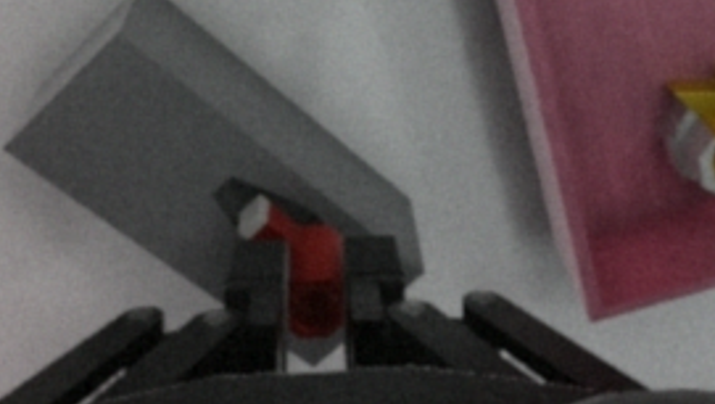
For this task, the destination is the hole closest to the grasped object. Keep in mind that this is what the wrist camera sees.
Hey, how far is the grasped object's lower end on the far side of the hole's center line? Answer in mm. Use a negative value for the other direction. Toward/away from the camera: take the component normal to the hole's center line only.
0.4
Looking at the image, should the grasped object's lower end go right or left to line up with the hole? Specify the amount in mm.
Left, 4.9 mm
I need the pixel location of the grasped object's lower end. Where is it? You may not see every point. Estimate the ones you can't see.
(294, 238)
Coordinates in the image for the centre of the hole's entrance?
(268, 221)
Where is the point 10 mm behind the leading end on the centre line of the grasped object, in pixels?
(293, 275)
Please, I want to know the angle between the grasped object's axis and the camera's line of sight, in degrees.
36°
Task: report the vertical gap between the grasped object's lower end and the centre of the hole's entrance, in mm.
4.4 mm
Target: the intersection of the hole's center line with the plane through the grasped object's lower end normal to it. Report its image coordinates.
(267, 237)
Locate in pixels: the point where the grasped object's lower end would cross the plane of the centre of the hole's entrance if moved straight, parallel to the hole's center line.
(295, 222)
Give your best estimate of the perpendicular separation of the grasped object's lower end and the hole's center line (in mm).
4.9 mm
